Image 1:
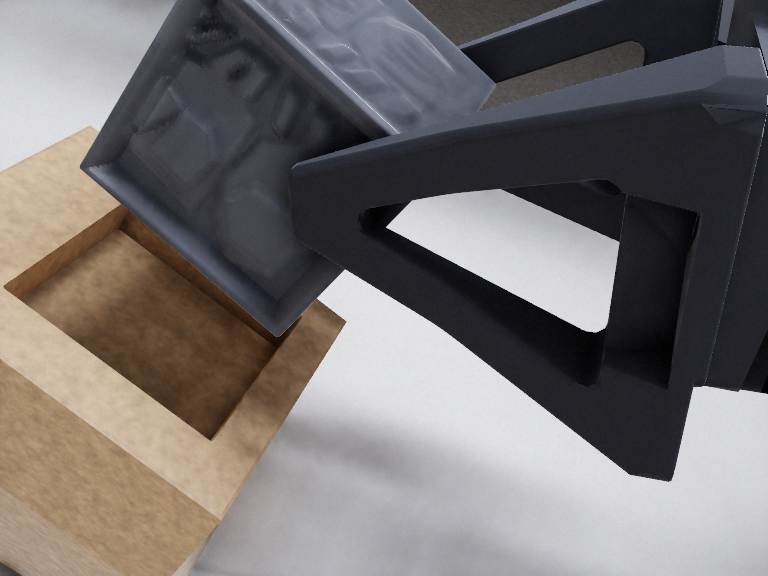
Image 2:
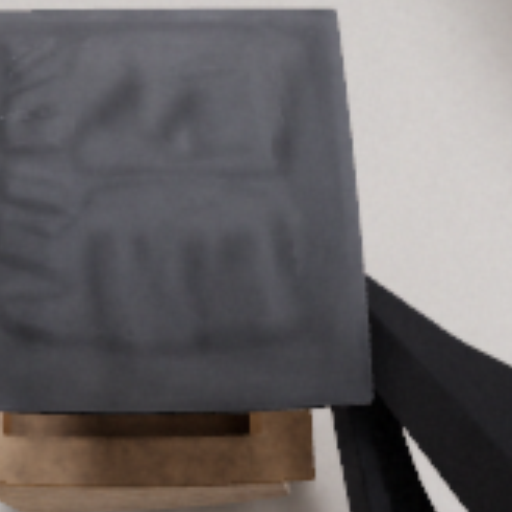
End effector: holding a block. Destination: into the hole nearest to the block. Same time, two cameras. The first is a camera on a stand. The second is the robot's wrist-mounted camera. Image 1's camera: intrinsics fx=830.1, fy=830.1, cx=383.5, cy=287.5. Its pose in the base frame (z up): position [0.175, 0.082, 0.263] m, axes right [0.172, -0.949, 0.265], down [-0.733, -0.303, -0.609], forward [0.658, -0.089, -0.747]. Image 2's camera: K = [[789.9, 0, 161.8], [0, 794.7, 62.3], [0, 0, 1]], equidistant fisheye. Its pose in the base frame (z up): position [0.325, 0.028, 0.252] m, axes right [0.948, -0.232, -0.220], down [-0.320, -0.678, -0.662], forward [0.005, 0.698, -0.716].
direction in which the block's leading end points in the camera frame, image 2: [-0.01, 0.43, 0.90]
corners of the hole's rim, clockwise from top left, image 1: [1, 286], [138, 191], [303, 316], [212, 442]
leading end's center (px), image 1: [237, 202]
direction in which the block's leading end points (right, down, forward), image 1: [-0.59, 0.57, 0.57]
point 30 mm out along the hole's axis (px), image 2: [135, 281]
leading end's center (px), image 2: [150, 273]
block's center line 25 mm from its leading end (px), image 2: [149, 245]
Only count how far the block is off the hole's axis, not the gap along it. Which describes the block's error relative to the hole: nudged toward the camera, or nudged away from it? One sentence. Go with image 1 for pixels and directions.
It's nudged away from the camera.
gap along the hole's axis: 34.9 mm
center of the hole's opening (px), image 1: [171, 303]
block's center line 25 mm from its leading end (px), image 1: [294, 129]
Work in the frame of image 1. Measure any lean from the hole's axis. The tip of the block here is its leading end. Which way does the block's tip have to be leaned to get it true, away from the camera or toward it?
Toward
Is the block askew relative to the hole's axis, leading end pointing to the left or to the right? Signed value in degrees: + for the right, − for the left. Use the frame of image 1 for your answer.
-4
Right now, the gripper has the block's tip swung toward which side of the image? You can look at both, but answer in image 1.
Left
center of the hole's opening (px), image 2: [131, 313]
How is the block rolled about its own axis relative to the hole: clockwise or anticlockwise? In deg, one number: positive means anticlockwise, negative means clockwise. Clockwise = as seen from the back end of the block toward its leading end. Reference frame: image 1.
0
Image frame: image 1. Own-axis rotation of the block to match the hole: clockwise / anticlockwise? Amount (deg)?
0°
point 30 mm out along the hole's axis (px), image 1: [224, 222]
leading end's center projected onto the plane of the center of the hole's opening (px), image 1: [175, 297]
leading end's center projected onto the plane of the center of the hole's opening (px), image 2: [143, 312]
